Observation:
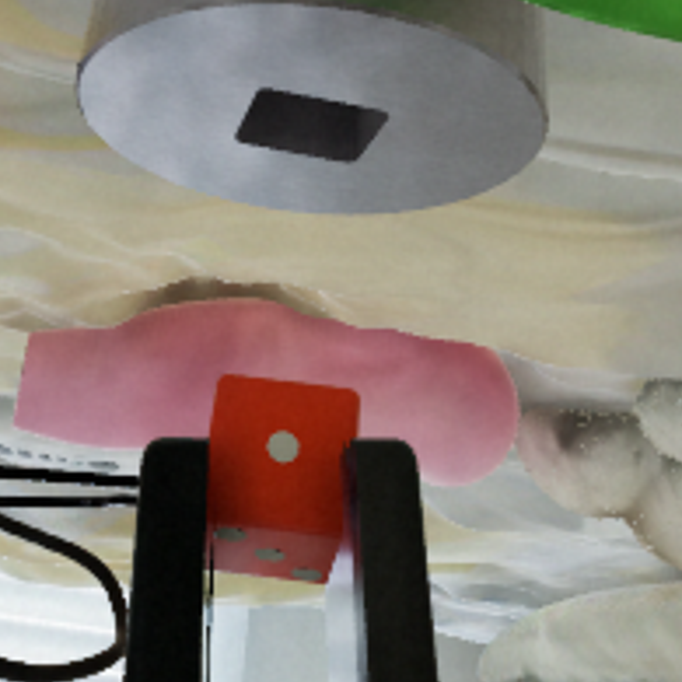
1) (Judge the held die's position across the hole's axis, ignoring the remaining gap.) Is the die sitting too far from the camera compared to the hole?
Yes

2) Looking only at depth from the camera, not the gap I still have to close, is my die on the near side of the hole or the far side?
It's on the far side.

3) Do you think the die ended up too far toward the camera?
No

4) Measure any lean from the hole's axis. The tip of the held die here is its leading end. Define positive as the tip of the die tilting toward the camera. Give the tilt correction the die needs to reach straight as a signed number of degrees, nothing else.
14

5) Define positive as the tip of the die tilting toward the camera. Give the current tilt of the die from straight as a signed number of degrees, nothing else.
-14

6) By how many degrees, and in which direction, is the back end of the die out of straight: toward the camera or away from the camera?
14°, toward the camera

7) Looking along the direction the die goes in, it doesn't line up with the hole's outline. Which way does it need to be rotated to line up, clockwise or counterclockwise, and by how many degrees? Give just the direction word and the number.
clockwise 10

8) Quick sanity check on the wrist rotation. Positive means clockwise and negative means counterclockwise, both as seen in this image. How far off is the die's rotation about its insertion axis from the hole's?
-10°

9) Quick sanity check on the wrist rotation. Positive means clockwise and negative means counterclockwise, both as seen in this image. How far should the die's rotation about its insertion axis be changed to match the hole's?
10°
